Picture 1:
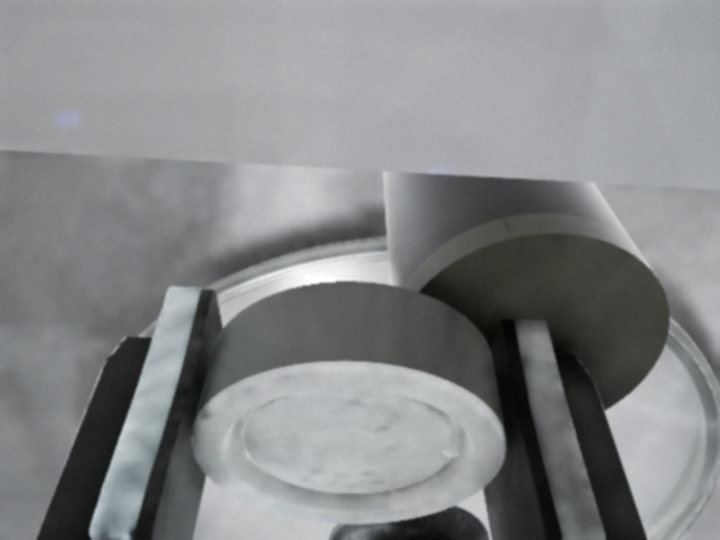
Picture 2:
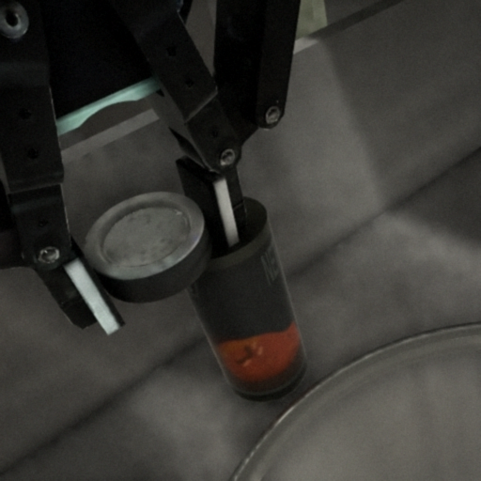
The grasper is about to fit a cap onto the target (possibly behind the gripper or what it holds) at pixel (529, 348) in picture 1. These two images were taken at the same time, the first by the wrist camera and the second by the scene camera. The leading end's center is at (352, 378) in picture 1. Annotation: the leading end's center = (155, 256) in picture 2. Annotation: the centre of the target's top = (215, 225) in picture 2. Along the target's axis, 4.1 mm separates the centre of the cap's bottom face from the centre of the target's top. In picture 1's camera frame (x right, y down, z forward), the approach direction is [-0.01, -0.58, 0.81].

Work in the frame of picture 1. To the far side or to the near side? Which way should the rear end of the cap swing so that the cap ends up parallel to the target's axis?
Near side

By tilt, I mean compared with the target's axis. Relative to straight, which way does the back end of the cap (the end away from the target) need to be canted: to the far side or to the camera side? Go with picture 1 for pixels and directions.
Camera side

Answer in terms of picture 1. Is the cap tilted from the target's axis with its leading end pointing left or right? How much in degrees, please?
3° right

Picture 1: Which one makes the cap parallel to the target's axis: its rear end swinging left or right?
Right
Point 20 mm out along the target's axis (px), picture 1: (568, 460)
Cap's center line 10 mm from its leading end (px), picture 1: (350, 440)
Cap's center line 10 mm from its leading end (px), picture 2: (146, 236)
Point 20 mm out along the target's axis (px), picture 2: (199, 180)
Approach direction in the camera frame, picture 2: [0.25, 0.78, 0.58]
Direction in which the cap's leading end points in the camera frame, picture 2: [0.17, 0.70, 0.69]
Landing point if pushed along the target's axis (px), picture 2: (159, 265)
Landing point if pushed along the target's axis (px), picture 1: (352, 358)
